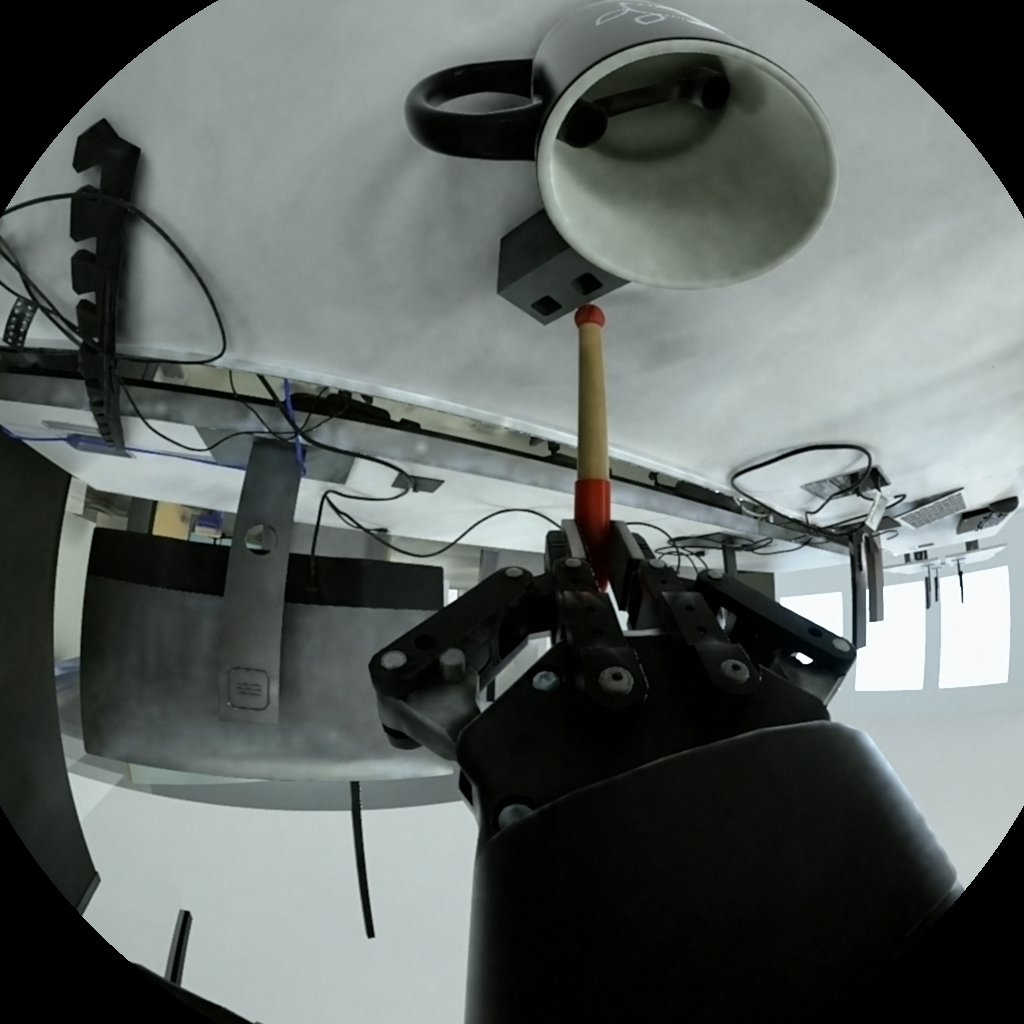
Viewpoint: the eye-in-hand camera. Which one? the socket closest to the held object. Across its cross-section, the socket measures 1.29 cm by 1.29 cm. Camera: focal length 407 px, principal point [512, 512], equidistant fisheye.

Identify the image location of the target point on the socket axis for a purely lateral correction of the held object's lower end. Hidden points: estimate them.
[587, 298]
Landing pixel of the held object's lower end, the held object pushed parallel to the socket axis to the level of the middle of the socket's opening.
[587, 294]
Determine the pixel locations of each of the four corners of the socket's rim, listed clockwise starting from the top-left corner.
[567, 282], [588, 271], [604, 285], [583, 296]
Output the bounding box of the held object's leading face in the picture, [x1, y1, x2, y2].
[577, 301, 601, 314]
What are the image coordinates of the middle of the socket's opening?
[586, 284]
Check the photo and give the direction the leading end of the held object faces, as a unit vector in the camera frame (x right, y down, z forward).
[0.04, -0.99, 0.10]
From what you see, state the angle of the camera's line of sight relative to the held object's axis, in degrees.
55
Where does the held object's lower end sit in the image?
[589, 308]
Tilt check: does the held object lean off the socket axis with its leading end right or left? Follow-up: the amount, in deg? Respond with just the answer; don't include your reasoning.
2 degrees right
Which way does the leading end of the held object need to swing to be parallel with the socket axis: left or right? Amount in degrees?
2 degrees left
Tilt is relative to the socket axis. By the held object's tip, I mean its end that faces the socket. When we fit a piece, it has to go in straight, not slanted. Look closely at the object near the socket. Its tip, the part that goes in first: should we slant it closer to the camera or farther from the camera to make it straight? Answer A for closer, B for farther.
B
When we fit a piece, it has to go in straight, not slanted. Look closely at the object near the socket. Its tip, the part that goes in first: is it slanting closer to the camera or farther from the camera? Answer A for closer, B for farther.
A
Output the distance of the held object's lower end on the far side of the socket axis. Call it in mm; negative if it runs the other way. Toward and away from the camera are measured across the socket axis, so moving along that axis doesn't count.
+8
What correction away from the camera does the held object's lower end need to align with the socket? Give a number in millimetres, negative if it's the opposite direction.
-8
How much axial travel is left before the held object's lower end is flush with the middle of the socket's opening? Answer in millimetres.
10 mm
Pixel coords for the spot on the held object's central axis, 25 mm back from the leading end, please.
[591, 351]
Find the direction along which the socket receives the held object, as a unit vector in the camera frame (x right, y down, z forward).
[0.03, -0.97, 0.23]
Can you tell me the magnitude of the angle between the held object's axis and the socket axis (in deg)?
8
